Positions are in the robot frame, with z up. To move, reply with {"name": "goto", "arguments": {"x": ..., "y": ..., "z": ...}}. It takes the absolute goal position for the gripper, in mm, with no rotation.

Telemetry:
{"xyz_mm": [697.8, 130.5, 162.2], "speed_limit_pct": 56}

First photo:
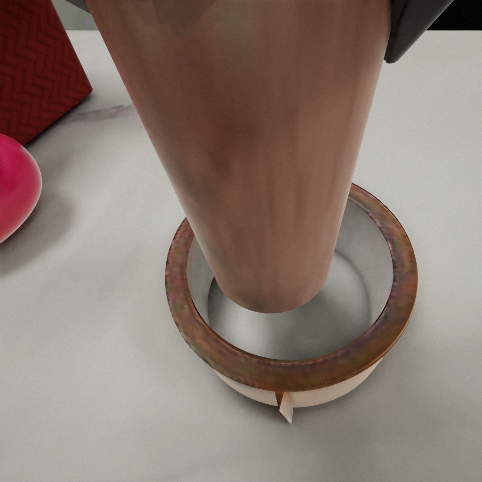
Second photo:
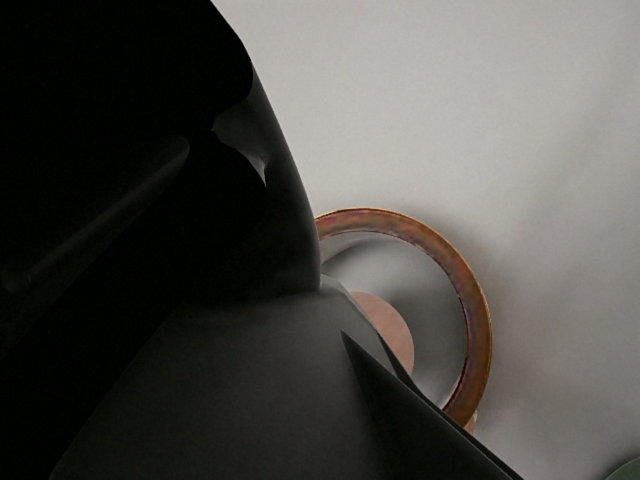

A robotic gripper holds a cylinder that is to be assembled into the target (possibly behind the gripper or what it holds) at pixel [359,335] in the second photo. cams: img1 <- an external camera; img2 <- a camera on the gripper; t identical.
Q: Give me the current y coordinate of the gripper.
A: 130.5

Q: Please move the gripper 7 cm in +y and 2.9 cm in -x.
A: {"name": "goto", "arguments": {"x": 668.8, "y": 200.5, "z": 162.2}}
